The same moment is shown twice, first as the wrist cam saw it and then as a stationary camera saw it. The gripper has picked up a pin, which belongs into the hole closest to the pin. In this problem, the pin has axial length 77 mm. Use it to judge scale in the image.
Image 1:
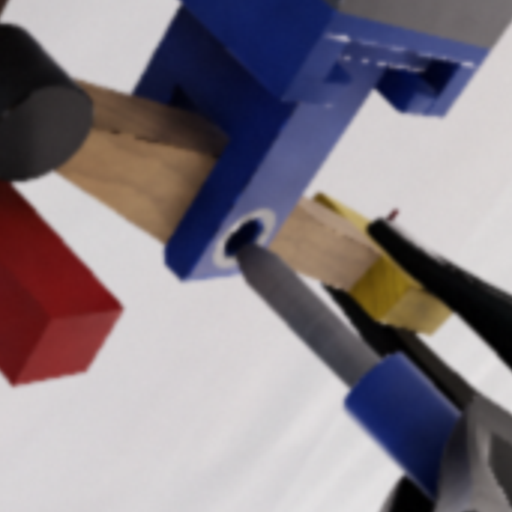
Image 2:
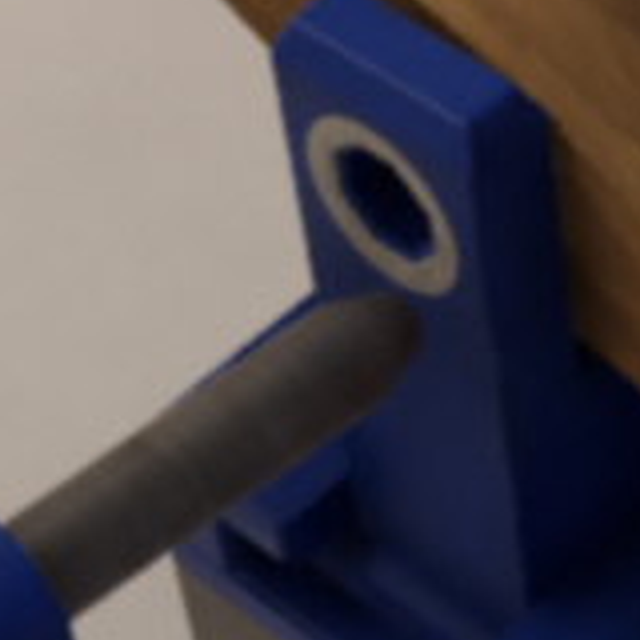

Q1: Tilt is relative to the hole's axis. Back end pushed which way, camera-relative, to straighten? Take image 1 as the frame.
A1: Toward the camera.
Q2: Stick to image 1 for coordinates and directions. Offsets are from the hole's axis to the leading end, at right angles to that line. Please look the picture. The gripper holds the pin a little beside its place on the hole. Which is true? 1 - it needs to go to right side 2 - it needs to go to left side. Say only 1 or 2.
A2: 1
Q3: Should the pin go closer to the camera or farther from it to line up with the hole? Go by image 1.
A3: Farther
